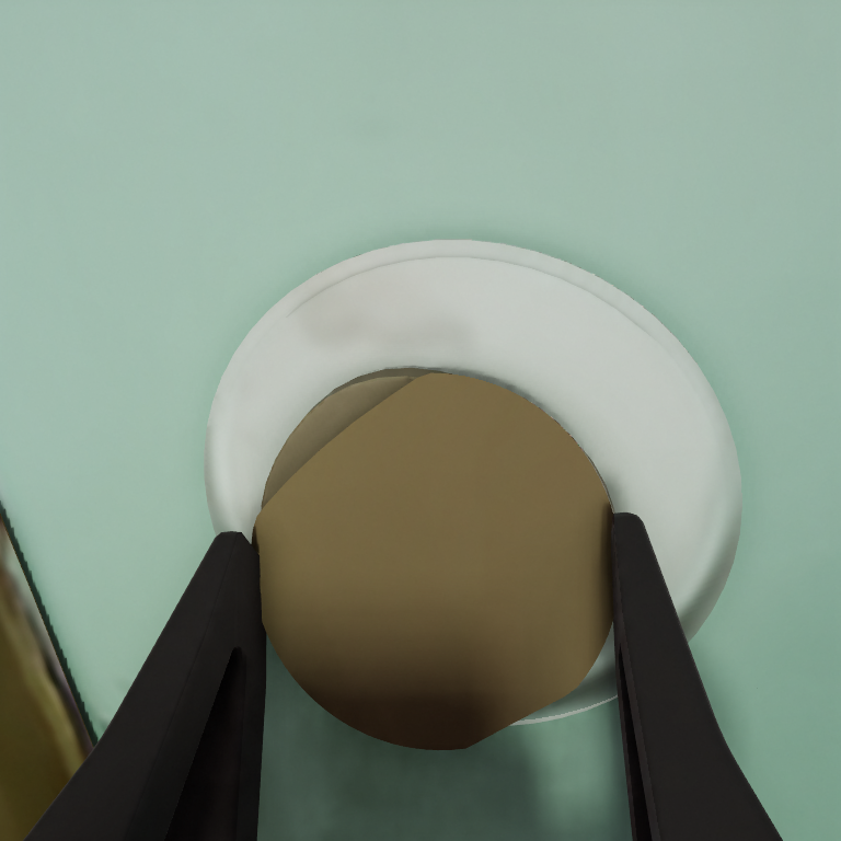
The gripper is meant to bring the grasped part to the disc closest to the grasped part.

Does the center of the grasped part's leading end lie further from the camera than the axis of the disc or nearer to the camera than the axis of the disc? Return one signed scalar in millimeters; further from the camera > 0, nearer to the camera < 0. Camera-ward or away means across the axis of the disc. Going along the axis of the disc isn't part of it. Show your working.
Leading end at (432, 558), disc at (435, 546)
Gap along the axis ≈ 10.0 mm
Pushed straight on, it lands at (443, 527)
Its miss has a component of 20.2 px nearer to the camera
Scale that way ≈ 5.74 px/mm
Offset = 20.2 / 5.74 = 3.5 mm
Answer: -3.5

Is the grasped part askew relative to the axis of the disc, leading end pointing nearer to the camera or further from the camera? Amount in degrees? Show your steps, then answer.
Leading end at (432, 558)
10 mm back along its center line: (418, 568)
If it were straight, that would be at (419, 593)
The difference has a component of 21.0 px nearer to the camera
At about 6.46 px/mm, that's 21.0 / 6.46 = 3.3 mm
Its back end leans asin(3.3 / 10) = 19° that way, so its leading end points further from the camera
Answer: 19° further

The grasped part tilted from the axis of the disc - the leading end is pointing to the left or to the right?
Right
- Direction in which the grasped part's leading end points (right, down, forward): [0.20, 0.01, 0.98]
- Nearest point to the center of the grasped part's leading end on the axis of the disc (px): (424, 577)
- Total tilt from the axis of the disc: 21°
